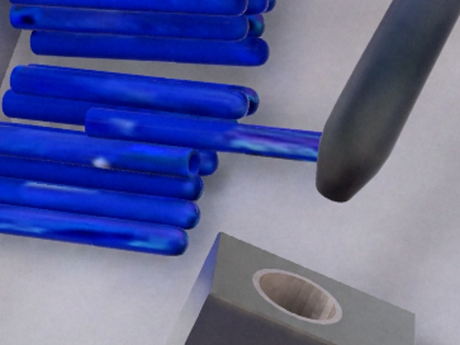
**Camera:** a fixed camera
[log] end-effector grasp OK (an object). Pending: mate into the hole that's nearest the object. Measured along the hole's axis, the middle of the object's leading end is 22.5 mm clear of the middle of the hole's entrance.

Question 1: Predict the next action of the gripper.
Move the object 2.8 mm right and 4.6 mm farther from the camera. Then slide it straight in.

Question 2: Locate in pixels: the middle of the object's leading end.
(330, 195)

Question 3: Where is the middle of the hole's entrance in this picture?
(297, 296)

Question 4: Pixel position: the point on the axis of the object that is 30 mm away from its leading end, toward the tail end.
(401, 54)

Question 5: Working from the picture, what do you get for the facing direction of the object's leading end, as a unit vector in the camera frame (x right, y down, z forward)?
[-0.38, 0.81, 0.45]

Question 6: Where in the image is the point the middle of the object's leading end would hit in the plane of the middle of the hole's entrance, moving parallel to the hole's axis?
(280, 298)

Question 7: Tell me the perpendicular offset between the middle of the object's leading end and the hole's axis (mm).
5.3 mm
